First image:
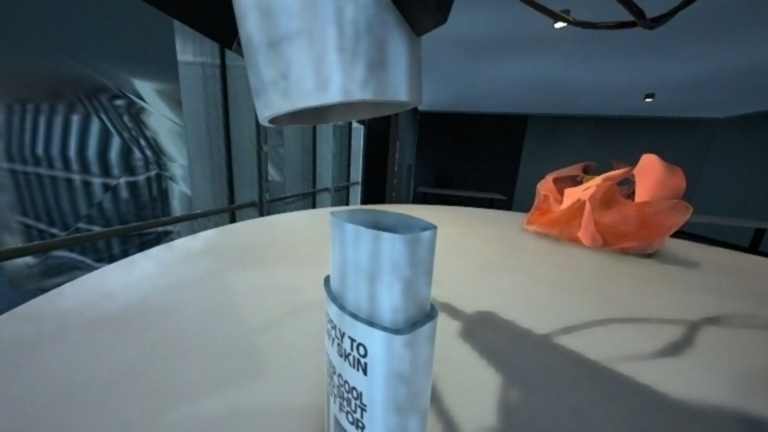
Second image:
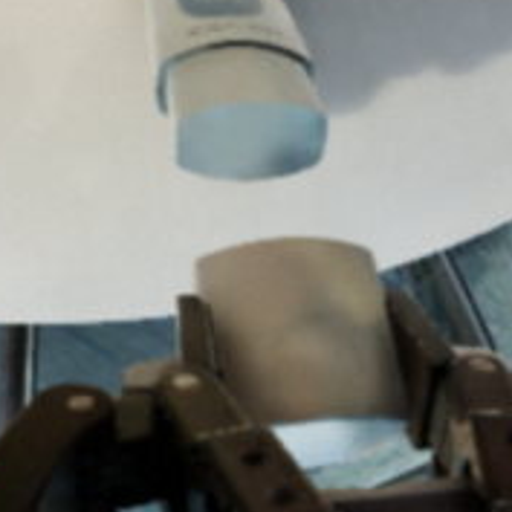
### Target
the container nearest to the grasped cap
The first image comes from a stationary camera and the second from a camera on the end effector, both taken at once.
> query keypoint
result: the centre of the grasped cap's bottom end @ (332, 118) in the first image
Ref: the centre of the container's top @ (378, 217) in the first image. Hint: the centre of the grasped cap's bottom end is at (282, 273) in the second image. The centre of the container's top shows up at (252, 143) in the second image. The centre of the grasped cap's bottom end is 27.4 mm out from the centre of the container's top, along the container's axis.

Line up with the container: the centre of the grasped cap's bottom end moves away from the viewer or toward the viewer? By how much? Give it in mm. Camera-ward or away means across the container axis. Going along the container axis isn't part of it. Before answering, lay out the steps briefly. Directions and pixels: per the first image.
The first image: leading end at (332, 118), container at (378, 217)
The second image: leading end at (282, 273), container at (252, 143)
Let g be the gap along the axis, d the offset away from the first image's camera, and s the offset to the right in the first image
s ≈ -13.2 mm
In the first image it looks 23.2 mm out along the axis: 0.98 g + 0.21 d + 0.02 s = 23.2
In the second image it looks 32.7 mm out along the axis: 0.61 g - 0.63 d - 0.48 s = 32.7
Solving: g = 27.3 mm, d = -15.5 mm
Answer: away, 15.5 mm
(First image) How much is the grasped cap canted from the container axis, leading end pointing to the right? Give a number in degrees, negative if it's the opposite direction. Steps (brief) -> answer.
Leading end at (332, 118)
20 mm back along its center line: (318, 18)
If it were straight, that would be at (331, 22)
The difference has a component of 13.0 px to the left
At about 4.71 px/mm, that's 13.0 / 4.71 = 2.8 mm
Its rear end leans asin(2.8 / 20) = 8° that way, so its leading end points to the right
Answer: +8
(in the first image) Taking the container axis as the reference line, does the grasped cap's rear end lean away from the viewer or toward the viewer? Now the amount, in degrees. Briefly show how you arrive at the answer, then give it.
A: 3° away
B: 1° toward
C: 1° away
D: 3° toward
If it were straight, the grasped cap would be seen about 99° from end-on
It's seen about 96° from end-on
Its rear end leans 99 - 96 = 3° toward the viewer, so its leading end points away from the viewer
Answer: D
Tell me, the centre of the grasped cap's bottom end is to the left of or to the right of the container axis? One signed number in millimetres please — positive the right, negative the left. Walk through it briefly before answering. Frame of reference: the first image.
Leading end at (332, 118), container at (378, 217)
Gap along the axis ≈ 27.4 mm
Pushed straight on, it lands at (332, 229)
Its miss has a component of 45.0 px to the left
Scale that way ≈ 3.4 px/mm
Offset = 45.0 / 3.4 = 13.2 mm
Answer: -13.2
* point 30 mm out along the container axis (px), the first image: (381, 120)
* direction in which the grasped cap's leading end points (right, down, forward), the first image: [0.09, 0.95, 0.29]
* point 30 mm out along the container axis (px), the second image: (273, 222)
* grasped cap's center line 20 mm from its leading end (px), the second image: (293, 344)
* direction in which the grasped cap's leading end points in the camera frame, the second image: [-0.03, -0.79, 0.61]
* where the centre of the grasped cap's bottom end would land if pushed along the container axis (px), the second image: (263, 200)
